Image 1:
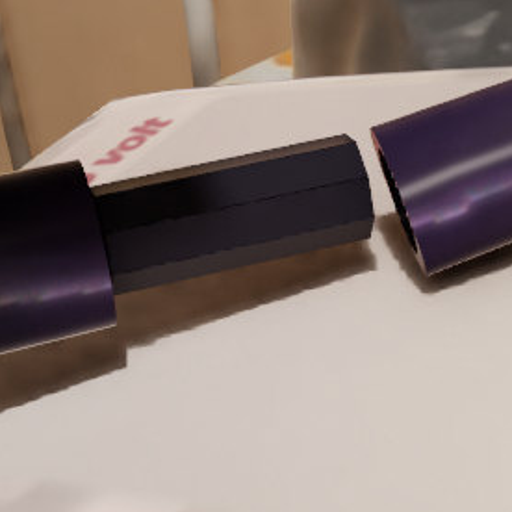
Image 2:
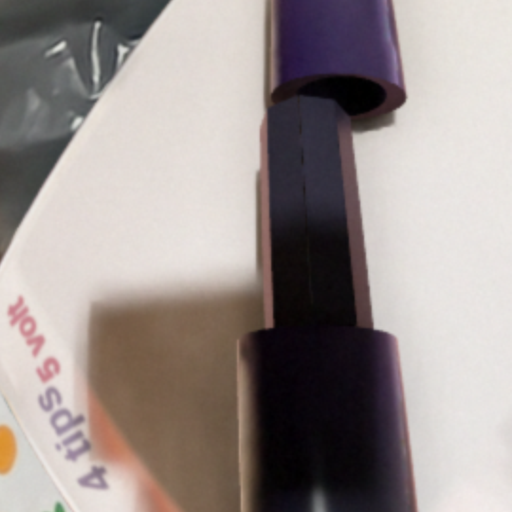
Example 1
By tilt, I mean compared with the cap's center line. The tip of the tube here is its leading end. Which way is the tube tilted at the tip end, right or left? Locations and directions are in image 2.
Left
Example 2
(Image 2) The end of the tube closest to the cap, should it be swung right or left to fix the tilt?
It should be swung right.
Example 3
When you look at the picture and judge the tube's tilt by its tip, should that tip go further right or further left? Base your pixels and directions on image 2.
The tip should go further right.
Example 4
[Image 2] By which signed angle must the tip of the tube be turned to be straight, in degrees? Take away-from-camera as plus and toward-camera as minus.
-12°
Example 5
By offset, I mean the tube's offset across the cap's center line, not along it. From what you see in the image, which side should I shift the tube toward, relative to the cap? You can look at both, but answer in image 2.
The right
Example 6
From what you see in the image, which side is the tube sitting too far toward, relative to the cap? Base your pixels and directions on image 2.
The left
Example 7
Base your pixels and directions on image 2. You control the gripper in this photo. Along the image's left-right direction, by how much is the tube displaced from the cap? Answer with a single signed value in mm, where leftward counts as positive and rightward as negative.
+5.5 mm
